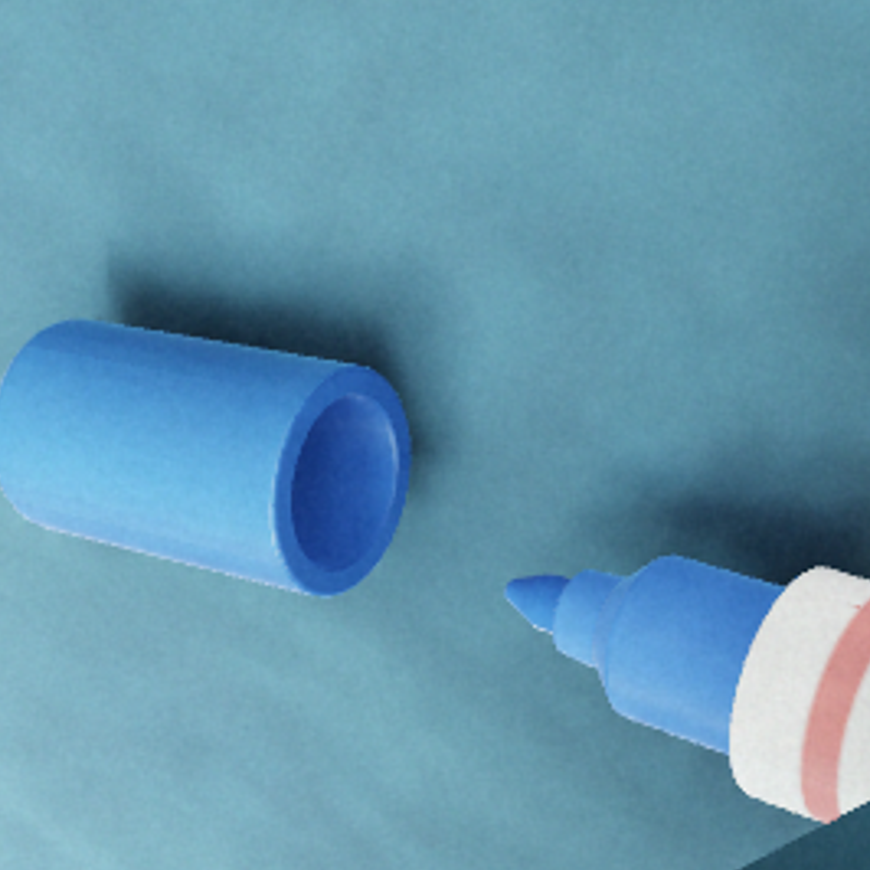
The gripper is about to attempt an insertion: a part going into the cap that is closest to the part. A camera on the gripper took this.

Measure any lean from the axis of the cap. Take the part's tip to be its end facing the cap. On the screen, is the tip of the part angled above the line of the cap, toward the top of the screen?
Yes
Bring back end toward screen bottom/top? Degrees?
Toward screen top, 4.6°
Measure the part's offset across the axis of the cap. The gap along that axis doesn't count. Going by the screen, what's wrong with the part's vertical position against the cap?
It's low
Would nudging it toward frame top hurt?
No
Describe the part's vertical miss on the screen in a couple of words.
Too far down
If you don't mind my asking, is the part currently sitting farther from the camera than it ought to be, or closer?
farther
